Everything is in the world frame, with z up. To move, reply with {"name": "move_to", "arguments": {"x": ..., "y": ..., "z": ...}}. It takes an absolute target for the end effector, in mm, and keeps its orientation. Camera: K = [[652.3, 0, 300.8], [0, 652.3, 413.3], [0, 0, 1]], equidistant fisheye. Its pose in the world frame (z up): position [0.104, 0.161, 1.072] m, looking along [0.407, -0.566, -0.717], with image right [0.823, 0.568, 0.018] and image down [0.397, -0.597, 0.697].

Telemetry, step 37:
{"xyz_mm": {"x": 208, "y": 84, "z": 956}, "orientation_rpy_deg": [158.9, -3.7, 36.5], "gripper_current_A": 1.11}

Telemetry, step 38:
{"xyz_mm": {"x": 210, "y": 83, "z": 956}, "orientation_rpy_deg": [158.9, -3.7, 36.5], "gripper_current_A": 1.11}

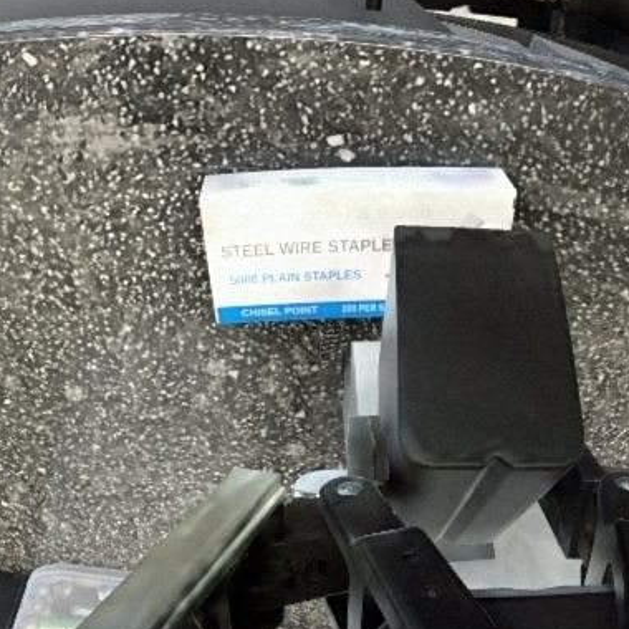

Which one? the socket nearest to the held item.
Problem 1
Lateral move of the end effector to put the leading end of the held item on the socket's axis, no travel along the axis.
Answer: {"name": "move_to", "arguments": {"x": 215, "y": 87, "z": 956}}
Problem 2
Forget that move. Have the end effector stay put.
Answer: {"name": "move_to", "arguments": {"x": 210, "y": 83, "z": 956}}
